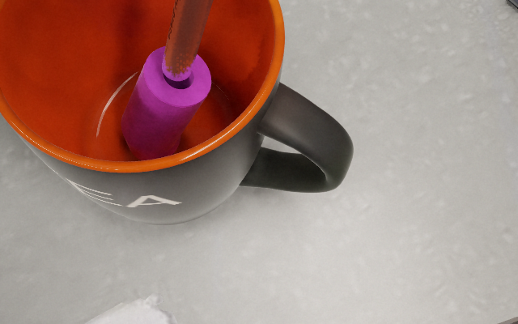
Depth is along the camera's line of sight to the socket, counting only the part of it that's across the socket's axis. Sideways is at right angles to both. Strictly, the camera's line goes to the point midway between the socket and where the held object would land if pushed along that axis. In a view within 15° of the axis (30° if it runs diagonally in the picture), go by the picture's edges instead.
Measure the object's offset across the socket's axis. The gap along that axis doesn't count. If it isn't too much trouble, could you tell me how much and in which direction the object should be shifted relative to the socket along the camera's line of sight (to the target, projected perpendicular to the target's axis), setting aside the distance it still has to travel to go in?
1.9 mm away from the camera

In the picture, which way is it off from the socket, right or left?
left

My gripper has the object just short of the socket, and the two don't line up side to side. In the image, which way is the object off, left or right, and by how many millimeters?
Left, 1.6 mm

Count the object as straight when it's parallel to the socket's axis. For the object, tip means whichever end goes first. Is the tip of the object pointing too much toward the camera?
No

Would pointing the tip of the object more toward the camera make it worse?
No

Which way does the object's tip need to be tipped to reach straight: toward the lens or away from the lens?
Toward the lens, by 5°.

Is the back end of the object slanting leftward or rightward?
It slants leftward.
